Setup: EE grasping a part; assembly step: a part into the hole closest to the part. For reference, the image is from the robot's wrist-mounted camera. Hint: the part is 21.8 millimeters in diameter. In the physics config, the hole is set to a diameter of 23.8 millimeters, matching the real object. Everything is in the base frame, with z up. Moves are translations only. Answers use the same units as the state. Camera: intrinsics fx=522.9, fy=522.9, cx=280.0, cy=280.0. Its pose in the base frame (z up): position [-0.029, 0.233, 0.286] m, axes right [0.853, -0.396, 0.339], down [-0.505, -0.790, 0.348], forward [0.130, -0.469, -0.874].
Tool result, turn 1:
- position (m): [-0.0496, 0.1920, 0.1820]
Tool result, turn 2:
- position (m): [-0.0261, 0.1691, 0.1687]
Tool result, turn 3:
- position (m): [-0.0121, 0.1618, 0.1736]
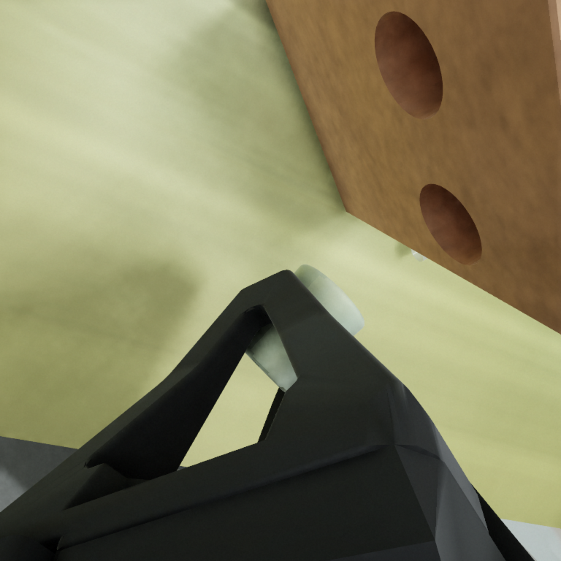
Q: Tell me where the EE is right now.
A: [-0.0121, 0.1618, 0.1736]
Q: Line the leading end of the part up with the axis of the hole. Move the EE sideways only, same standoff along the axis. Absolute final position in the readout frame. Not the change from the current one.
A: [-0.0121, 0.1619, 0.1741]
